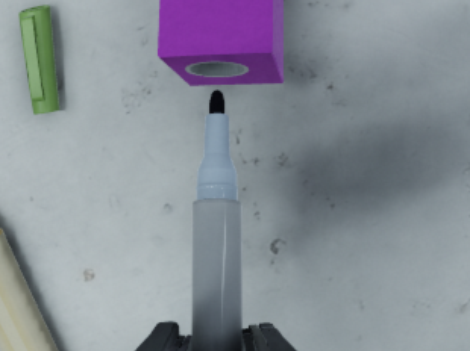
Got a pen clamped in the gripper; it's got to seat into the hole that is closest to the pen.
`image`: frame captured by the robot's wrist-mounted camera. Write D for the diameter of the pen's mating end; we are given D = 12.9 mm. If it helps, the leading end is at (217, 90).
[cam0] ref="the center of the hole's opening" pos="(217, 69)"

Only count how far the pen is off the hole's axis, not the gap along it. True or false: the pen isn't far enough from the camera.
True
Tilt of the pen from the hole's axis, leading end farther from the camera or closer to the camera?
farther
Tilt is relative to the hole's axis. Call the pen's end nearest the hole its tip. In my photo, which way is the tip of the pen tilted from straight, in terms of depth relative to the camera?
Away from the camera
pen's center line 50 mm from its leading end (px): (216, 274)
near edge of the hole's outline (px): (217, 62)
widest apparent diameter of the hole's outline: 55 px
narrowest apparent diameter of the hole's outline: 13 px
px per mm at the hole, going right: 3.4
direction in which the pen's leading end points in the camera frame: [0.00, -1.00, 0.07]
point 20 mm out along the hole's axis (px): (216, 136)
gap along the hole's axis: 8.6 mm
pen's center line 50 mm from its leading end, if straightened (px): (215, 273)
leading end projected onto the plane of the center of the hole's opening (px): (217, 60)
